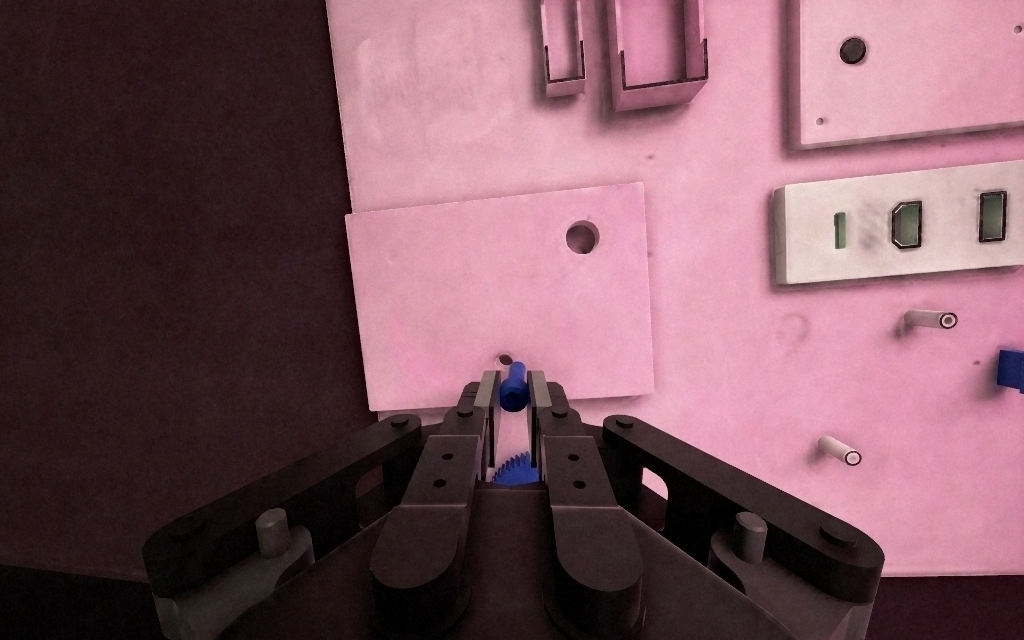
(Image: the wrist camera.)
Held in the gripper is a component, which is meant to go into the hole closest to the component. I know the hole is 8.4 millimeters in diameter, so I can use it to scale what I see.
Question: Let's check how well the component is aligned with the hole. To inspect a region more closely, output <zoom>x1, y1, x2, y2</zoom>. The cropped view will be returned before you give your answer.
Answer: <zoom>470, 330, 570, 430</zoom>
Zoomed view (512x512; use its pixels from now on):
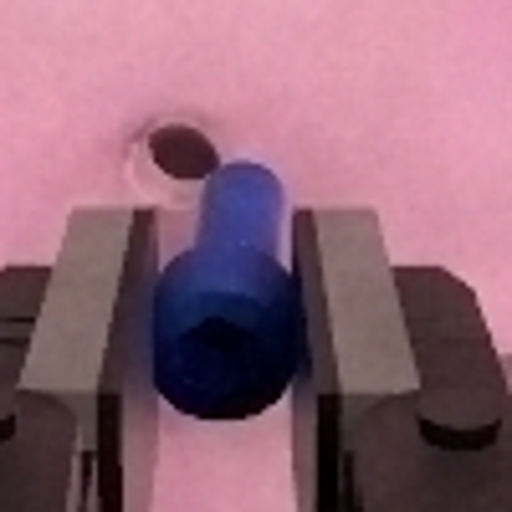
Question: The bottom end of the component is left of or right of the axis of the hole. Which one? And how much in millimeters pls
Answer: 8 mm right
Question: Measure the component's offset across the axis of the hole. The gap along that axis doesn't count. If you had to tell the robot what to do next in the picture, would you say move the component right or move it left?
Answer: I'd say move it left.
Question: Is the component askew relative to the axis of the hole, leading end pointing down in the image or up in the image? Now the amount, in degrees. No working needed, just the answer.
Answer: 14.7° up
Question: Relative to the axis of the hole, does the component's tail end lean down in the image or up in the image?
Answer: down
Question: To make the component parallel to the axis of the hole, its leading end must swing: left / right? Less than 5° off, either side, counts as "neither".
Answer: neither
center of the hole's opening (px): [176, 167]
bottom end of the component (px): [244, 196]
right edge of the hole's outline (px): [218, 168]
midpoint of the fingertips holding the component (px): [223, 354]
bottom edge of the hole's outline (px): [176, 209]
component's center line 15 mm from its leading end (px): [231, 280]
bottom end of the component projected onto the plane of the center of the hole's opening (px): [253, 161]
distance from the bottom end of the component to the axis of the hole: 8 mm
